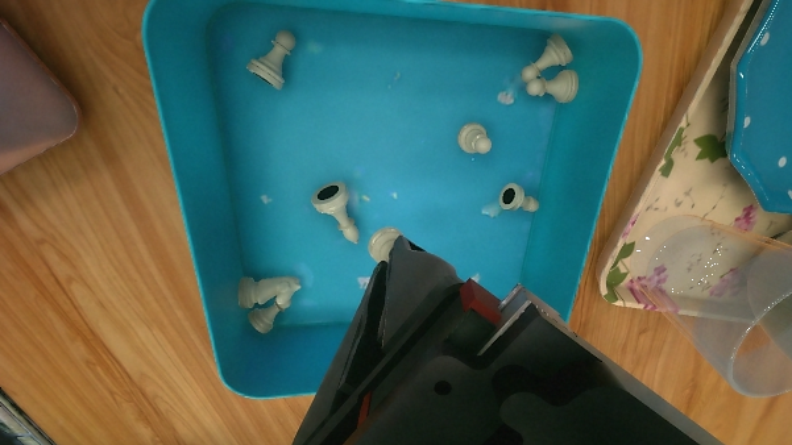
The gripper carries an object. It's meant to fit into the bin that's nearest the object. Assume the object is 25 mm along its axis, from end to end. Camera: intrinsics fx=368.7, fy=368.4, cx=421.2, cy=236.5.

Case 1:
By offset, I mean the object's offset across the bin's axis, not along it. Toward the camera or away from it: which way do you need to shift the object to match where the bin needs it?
Away

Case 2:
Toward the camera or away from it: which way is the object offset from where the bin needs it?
Toward

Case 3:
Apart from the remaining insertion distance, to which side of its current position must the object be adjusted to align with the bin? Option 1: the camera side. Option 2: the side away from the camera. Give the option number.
2

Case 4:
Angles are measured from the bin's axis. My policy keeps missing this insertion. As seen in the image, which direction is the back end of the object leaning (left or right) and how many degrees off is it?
Right, 16 degrees

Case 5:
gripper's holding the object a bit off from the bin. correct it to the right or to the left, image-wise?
to the right

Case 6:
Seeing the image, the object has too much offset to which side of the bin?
The left

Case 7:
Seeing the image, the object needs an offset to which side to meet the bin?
The right

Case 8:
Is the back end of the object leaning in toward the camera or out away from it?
away

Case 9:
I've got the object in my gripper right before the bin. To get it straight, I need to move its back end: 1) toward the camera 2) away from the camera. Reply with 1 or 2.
1
